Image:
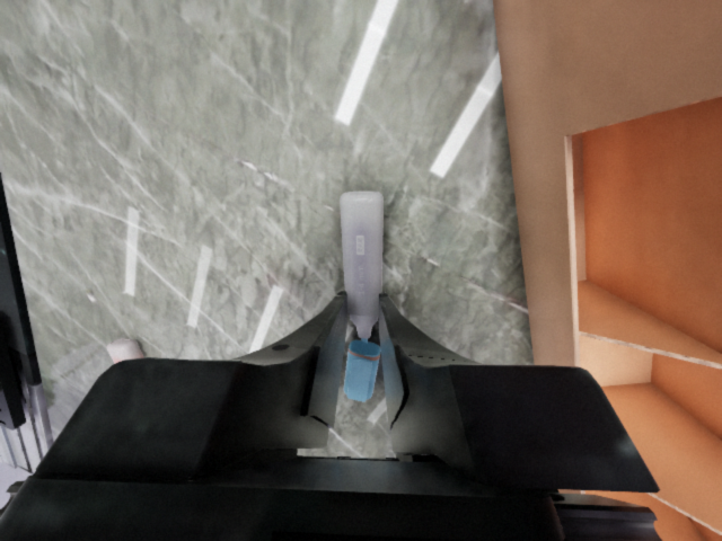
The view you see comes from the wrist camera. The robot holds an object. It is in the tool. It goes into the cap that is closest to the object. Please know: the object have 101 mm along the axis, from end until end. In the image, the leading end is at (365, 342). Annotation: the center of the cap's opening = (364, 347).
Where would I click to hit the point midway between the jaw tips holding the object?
(363, 285)
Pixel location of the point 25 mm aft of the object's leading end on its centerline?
(365, 313)
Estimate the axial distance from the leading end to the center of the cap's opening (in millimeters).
5
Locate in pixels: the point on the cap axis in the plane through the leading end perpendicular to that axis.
(365, 342)
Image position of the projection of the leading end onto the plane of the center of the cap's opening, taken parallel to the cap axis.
(364, 348)
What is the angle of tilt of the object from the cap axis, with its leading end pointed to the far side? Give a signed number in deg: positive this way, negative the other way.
3.0
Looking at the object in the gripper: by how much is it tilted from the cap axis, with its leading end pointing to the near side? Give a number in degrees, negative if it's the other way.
-3.0
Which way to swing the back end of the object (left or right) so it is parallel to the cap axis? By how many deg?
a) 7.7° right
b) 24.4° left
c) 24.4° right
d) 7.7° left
a
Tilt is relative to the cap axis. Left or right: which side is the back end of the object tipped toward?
Left
